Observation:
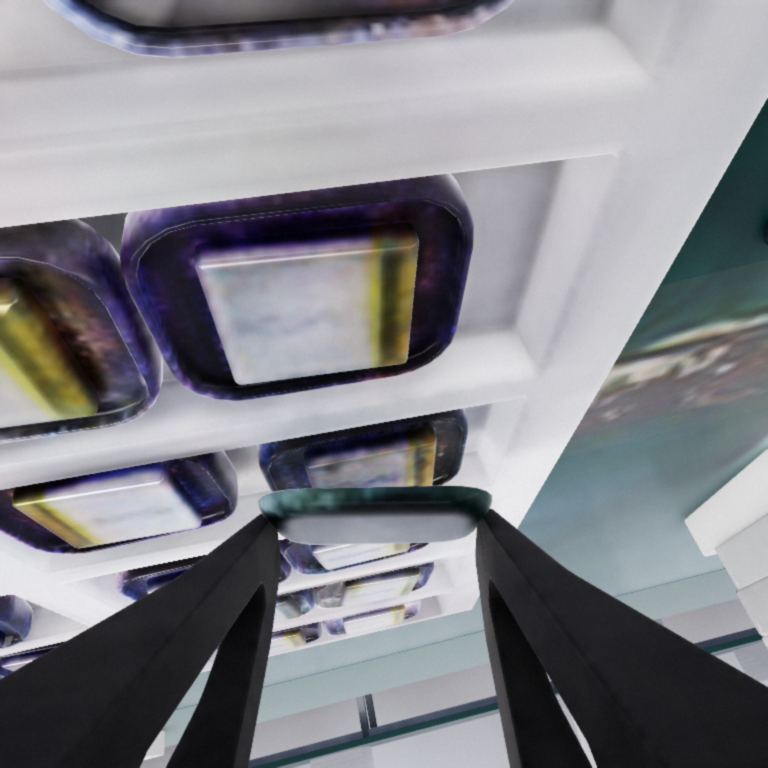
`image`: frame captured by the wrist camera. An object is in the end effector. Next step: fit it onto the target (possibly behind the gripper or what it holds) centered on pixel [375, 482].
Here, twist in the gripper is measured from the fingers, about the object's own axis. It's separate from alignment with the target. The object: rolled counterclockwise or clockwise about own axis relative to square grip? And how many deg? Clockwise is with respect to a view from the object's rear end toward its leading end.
clockwise, 0.5°

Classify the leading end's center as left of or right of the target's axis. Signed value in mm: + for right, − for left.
-1.2

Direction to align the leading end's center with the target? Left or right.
right

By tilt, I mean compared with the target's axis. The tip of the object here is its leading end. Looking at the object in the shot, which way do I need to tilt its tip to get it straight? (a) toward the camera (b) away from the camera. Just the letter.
b

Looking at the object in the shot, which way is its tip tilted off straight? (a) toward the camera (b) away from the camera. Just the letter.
a

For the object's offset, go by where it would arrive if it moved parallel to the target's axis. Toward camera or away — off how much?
6.1 mm toward the camera.

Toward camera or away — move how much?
6.1 mm away from the camera.

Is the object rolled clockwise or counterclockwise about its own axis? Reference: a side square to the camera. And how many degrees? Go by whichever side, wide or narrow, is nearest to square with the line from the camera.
counterclockwise, 1.1°

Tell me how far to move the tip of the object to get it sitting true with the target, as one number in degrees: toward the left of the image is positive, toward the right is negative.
11.6°

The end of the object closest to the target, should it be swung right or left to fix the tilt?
It should be swung left.

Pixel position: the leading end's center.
(376, 511)

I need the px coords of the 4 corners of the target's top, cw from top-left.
(304, 470), (439, 442), (433, 492), (320, 516)

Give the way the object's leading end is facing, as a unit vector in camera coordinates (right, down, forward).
[-0.02, -0.89, 0.45]

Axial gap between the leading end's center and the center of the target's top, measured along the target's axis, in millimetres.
9.4 mm

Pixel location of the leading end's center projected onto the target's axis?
(384, 520)

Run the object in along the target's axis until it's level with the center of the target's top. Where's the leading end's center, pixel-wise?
(367, 472)

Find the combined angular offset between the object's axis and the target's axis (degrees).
13.9°
